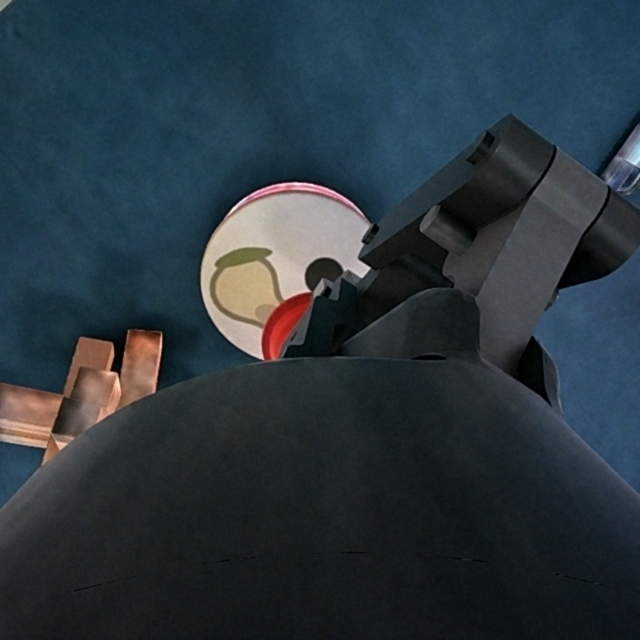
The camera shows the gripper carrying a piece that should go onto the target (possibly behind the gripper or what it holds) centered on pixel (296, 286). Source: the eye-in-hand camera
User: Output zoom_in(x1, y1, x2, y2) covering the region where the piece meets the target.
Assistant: zoom_in(120, 130, 460, 470)
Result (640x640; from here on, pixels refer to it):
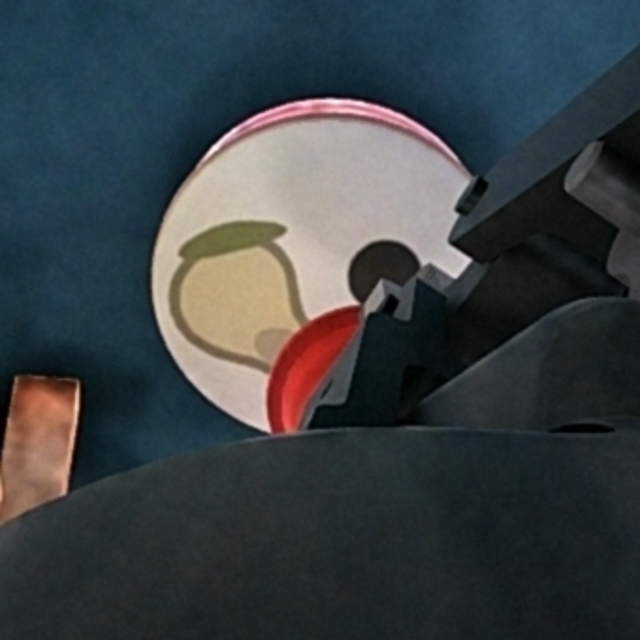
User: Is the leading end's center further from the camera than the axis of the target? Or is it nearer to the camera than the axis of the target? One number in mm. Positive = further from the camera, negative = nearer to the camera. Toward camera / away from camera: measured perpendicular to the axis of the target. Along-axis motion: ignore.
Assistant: 3.6
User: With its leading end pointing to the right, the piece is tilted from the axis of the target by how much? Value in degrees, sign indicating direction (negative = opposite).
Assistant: -7
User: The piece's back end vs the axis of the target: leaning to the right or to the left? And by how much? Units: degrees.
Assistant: 7° right
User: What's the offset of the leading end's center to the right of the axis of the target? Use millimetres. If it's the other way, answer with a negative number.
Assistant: 4.8
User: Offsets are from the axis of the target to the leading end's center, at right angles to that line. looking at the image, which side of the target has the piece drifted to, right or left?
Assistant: right
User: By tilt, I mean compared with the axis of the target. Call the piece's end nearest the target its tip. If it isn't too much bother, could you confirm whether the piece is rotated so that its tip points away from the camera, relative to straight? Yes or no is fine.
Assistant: Yes
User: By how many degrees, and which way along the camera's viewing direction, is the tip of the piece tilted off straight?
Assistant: 9° away from the camera
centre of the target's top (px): (331, 294)
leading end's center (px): (362, 396)
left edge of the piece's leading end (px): (265, 405)
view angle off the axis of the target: 25°
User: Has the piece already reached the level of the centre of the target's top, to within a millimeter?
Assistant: no
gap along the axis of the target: 34.5 mm
